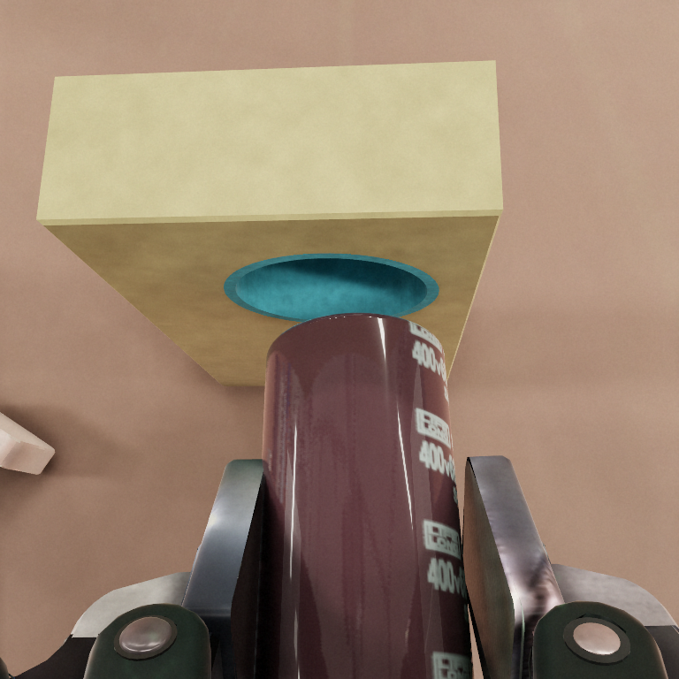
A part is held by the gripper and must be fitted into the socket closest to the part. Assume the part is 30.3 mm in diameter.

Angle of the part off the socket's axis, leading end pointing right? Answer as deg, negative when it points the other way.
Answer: -1
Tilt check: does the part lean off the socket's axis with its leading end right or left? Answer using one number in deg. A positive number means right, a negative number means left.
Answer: -1
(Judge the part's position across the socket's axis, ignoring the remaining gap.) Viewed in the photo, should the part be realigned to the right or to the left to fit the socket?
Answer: Left
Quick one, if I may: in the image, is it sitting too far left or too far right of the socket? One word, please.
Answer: right
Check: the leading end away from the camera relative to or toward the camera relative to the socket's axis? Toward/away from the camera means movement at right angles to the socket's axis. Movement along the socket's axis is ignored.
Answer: Away
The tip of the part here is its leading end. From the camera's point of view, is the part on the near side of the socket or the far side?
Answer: The far side.
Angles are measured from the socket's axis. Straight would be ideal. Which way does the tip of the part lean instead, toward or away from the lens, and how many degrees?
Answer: Away from the lens, 14°
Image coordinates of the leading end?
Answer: (355, 355)
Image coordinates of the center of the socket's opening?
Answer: (331, 293)
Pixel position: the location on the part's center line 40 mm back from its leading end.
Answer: (360, 599)
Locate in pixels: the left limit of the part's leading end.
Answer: (266, 356)
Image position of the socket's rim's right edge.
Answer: (426, 294)
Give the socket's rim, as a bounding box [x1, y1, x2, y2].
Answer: [235, 258, 427, 320]
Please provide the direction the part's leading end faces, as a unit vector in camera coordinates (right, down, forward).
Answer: [-0.01, -0.87, 0.49]
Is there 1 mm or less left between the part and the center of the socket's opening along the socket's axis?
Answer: No
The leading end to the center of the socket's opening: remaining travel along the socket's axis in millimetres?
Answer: 10.7 mm
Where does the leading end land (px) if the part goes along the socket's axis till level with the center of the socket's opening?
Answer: (355, 296)
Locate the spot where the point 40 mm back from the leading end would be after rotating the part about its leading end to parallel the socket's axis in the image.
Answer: (353, 602)
